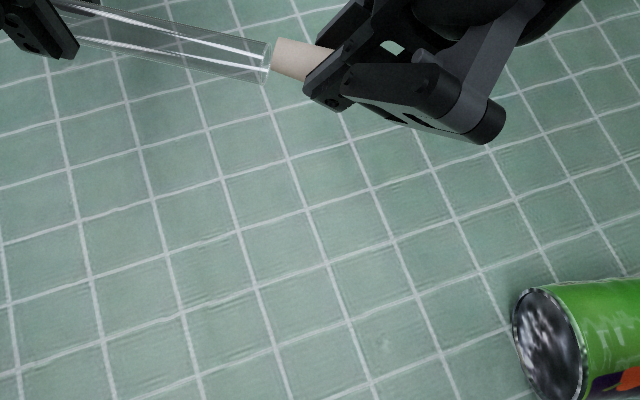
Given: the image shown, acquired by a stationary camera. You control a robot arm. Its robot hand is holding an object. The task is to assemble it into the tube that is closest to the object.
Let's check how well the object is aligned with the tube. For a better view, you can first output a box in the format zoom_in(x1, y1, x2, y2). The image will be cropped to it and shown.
zoom_in(240, 30, 340, 130)
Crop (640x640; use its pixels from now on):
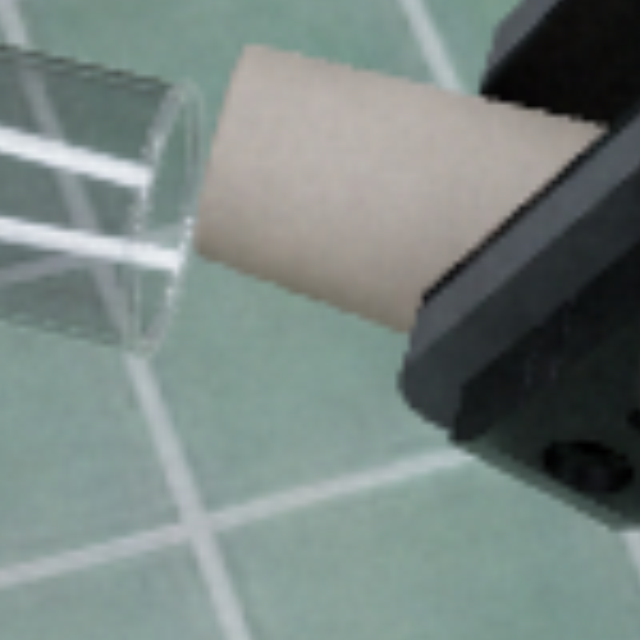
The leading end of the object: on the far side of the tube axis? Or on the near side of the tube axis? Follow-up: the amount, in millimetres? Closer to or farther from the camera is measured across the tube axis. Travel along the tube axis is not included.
Unclear from this view: somewhere between 0.0 mm and 11.0 mm to the far side. A closer look or another angle would help.
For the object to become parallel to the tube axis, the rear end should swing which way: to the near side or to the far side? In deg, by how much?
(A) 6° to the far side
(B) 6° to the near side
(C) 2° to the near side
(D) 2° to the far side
B
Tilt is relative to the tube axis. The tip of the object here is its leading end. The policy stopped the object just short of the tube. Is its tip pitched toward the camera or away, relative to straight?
Its tip is pitched toward the camera.
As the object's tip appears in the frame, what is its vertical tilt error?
Tip tilted up
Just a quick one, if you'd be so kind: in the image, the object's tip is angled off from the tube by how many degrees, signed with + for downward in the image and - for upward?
-4°
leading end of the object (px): (218, 149)
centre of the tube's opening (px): (173, 223)
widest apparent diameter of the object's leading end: 221 px
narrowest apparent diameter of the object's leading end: 16 px
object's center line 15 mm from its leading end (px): (416, 209)
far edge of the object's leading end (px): (226, 151)
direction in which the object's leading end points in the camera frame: [-0.96, -0.26, -0.11]
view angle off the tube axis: 79°
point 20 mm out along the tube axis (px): (442, 284)
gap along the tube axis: 1.7 mm
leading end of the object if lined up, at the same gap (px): (196, 229)
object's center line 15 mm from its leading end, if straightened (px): (419, 194)
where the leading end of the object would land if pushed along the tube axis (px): (195, 143)
